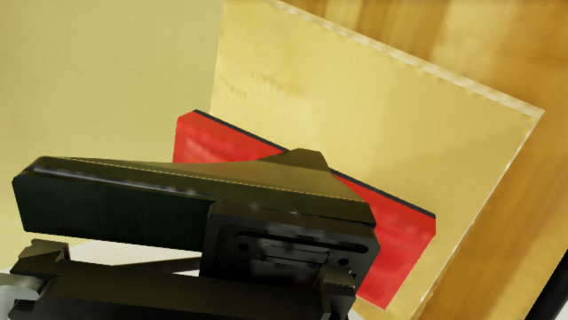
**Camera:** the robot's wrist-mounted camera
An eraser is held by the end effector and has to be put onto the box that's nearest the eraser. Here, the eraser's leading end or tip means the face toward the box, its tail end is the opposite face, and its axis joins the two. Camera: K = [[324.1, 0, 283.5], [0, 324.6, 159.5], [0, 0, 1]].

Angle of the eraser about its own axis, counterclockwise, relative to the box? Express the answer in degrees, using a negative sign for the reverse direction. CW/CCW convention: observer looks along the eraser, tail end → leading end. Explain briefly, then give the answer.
Across its leading end, its midline runs from (195, 147) to (409, 249)
Matched to the box, that would run from (195, 147) to (409, 249)
So it's rolled about 0°
Answer: 0

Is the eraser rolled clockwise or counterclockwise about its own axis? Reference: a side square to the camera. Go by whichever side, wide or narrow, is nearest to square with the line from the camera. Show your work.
Across its leading end, its midline runs from (195, 147) to (409, 249)
Square to the camera, that would run from (200, 125) to (393, 267)
So it's rolled about 13° counterclockwise
Answer: counterclockwise

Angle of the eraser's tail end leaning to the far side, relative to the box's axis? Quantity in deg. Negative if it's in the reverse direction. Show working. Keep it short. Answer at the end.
Leading end at (294, 194)
10 mm back along its center line: (288, 202)
If it were straight, that would be at (283, 198)
The difference has a component of 2.5 px to the near side
At about 1.27 px/mm, that's 2.5 / 1.27 = 2.0 mm
Its tail end leans asin(2.0 / 10) = 12° that way, so its leading end points to the far side
Answer: -12

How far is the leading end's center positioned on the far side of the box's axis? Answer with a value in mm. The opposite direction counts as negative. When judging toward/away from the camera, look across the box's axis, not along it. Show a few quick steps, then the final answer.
Leading end at (294, 194), box at (301, 149)
Gap along the axis ≈ 41.9 mm
Pushed straight on, it lands at (332, 179)
Its miss has a component of 20.6 px to the near side
Scale that way ≈ 1.13 px/mm
Offset = 20.6 / 1.13 = 18.2 mm
Answer: -18.2
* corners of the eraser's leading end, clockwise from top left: (200, 108), (434, 212), (389, 280), (190, 180)
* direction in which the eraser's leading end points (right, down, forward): [0.38, -0.40, 0.83]
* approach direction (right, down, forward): [0.65, -0.17, 0.74]
